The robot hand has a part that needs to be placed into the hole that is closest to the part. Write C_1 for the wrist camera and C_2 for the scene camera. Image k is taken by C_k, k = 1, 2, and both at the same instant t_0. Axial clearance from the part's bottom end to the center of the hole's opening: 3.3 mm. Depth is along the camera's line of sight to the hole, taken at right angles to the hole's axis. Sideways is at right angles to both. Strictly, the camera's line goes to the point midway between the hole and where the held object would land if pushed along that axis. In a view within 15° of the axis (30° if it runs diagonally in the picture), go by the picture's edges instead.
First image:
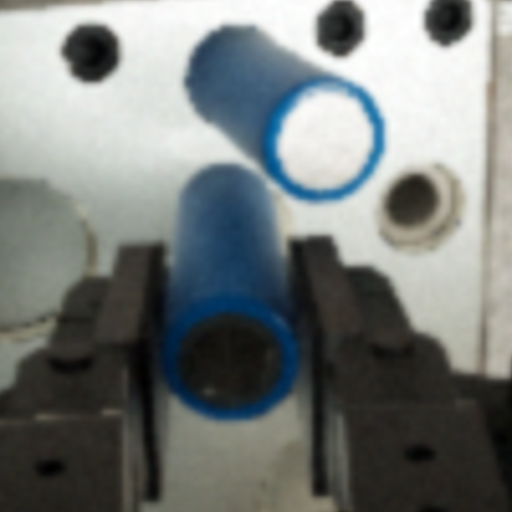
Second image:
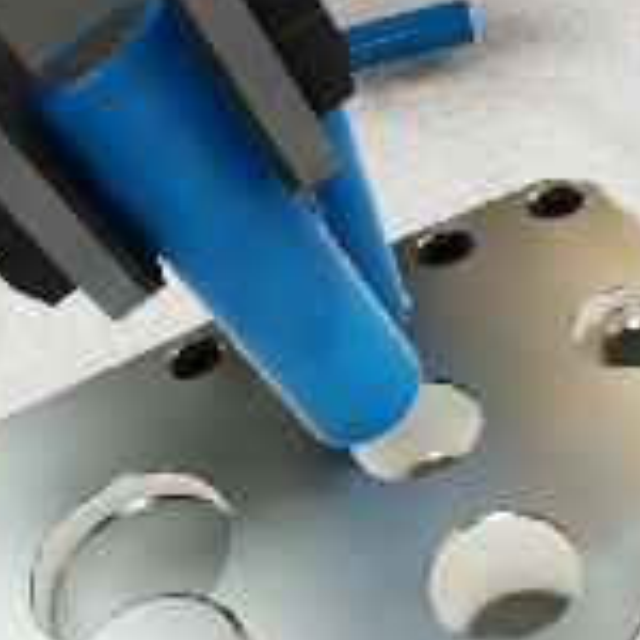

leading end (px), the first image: (226, 208)
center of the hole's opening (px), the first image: (245, 233)
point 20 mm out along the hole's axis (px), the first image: (275, 269)
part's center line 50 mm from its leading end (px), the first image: (228, 319)
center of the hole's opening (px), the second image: (415, 427)
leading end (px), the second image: (366, 396)
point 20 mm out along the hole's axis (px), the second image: (378, 318)
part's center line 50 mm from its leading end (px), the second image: (161, 134)
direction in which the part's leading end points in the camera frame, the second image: [0.36, 0.60, 0.72]
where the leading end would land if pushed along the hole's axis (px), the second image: (372, 412)
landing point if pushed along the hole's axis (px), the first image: (221, 203)
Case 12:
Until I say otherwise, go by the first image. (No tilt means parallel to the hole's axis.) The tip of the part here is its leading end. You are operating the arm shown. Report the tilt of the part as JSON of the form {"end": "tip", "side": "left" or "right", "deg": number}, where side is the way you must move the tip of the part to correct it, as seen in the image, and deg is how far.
{"end": "tip", "side": "left", "deg": 14}
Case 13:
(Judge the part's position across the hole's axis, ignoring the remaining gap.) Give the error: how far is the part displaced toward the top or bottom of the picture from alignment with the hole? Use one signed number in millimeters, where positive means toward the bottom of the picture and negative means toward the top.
-6.3 mm
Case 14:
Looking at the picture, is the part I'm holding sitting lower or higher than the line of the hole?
higher
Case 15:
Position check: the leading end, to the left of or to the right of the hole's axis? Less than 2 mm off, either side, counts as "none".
left
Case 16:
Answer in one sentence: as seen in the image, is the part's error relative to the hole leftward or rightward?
Its error is leftward.
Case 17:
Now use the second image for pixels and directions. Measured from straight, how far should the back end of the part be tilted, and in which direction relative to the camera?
2°, away from the camera
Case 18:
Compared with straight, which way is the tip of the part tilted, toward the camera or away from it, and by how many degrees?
Away from the camera, 2°
